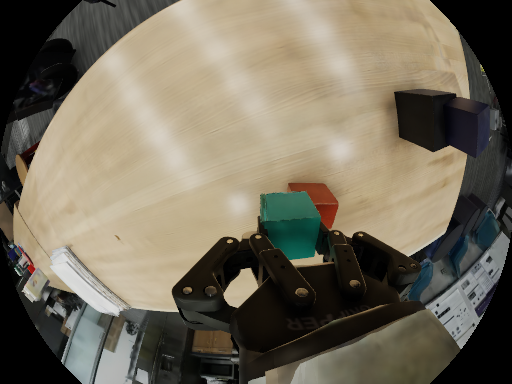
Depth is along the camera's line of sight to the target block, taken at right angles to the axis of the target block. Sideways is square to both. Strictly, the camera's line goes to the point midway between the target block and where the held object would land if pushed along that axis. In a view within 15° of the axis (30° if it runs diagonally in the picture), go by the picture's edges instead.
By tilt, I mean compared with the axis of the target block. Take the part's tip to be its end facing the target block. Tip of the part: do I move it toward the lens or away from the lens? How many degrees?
Toward the lens, 4°

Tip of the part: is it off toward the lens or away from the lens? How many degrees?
Away from the lens, 4°

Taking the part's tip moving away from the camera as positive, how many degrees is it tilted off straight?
4°

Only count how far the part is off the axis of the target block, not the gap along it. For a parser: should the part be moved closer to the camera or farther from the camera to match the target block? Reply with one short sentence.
It should be moved farther from the camera.

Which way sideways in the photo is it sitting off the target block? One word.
left

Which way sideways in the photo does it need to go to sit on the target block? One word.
right

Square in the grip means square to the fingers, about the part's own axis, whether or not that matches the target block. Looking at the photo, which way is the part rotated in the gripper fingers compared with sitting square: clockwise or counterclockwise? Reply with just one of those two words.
counterclockwise

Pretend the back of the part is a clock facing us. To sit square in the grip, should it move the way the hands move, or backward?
It should move the way the hands move, 5°.

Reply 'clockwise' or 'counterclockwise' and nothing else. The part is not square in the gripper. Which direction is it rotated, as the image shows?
counterclockwise

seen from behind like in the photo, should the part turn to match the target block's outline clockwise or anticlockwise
clockwise
